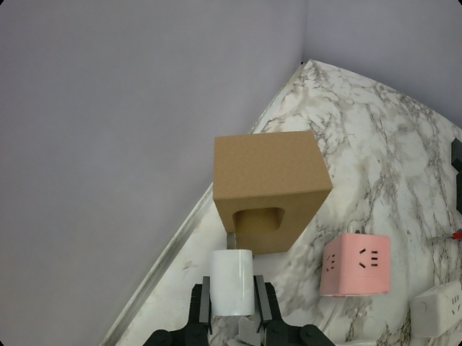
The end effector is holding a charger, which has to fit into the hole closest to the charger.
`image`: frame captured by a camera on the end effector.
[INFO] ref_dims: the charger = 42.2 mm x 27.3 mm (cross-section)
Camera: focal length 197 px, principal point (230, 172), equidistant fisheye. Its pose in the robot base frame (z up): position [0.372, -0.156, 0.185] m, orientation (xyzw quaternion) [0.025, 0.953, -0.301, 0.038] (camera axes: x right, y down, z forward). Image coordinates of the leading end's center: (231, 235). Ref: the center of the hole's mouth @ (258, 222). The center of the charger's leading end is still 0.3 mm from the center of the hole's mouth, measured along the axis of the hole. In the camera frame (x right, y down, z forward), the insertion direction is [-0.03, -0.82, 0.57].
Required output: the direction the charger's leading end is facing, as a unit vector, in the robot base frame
[-0.01, -1.00, 0.00]
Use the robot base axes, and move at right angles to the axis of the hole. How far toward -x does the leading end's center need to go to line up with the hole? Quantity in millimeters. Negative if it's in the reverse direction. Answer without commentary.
19.2
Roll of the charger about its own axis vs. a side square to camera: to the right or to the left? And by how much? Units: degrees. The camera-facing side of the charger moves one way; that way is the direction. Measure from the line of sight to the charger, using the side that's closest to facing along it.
Left, 2 degrees
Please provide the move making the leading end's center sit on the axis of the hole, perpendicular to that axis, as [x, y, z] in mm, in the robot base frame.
[-19.2, 0.0, 21.9]
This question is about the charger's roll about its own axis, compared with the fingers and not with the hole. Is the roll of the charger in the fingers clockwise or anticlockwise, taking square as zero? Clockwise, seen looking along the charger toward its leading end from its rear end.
Anticlockwise
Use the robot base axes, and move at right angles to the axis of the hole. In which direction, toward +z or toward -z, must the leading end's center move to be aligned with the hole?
+z
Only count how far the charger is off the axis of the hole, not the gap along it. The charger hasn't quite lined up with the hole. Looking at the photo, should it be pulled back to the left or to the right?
It should be pulled back to the right.
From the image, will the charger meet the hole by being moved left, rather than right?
No
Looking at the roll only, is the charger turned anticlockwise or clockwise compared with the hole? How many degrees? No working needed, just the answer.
Clockwise, 3 degrees
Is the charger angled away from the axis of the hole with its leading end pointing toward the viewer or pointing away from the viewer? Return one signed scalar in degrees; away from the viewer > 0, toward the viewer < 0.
0
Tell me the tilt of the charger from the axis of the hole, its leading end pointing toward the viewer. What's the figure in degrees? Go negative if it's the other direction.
0
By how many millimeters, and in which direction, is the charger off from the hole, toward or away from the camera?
22.1 mm away from the camera
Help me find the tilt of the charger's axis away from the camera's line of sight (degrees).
73 degrees
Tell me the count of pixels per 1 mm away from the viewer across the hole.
0.5
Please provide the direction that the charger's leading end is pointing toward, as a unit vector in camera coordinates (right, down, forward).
[-0.02, -0.82, 0.58]
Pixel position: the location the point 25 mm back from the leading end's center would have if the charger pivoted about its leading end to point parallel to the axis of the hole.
(232, 267)
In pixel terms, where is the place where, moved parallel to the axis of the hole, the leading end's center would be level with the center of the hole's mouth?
(231, 234)
